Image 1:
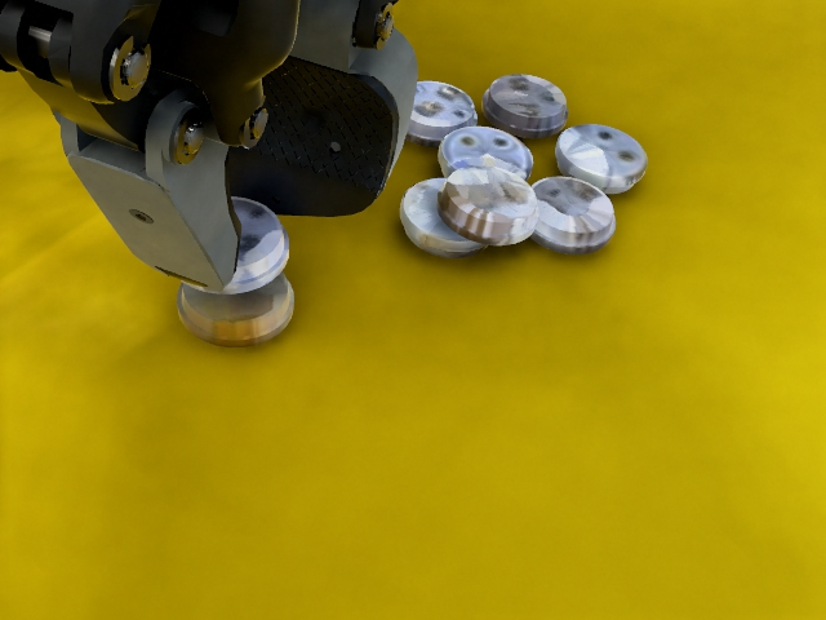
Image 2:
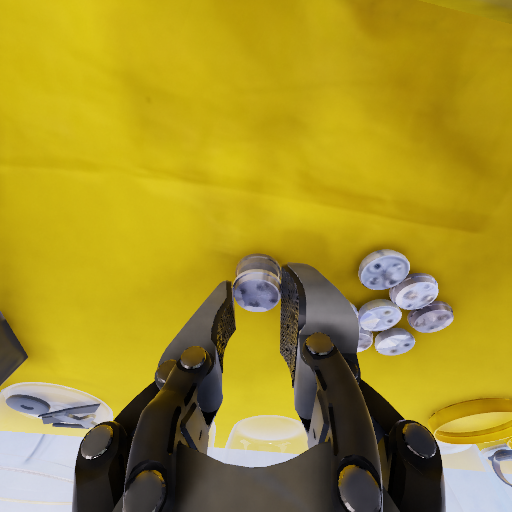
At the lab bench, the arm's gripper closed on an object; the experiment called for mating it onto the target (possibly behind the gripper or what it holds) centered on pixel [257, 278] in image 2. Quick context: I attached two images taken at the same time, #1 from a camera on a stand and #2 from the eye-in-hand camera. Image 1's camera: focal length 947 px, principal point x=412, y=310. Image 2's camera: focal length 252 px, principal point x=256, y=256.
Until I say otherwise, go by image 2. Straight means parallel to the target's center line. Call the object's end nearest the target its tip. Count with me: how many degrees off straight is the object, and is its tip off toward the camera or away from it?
2 degrees, away from the camera.
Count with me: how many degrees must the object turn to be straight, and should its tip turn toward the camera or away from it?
2 degrees, toward the camera.
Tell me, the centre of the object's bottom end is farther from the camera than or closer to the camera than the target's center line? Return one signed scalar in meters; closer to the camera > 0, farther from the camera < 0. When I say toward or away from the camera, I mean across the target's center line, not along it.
0.0017
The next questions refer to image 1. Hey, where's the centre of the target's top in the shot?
x=236, y=285
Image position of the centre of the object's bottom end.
x=228, y=253
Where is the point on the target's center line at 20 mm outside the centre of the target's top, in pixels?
x=235, y=217
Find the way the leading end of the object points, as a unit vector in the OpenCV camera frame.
[-0.09, 0.70, 0.71]
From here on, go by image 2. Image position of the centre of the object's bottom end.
x=257, y=287
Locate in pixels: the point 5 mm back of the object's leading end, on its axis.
x=257, y=294
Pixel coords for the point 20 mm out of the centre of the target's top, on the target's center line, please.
x=257, y=305
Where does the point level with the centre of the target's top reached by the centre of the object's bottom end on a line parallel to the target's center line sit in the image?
x=257, y=276
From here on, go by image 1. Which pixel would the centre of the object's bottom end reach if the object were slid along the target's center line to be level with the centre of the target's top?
x=229, y=283
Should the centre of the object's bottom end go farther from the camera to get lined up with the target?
no
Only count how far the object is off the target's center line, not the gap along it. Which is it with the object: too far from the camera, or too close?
Too far from the camera, 0.8 mm.
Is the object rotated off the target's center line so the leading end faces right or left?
right
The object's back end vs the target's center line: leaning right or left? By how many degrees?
2 degrees left
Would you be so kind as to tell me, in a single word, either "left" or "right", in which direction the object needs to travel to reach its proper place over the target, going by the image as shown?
right
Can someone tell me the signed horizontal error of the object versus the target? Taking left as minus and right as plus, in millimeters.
-1.5 mm
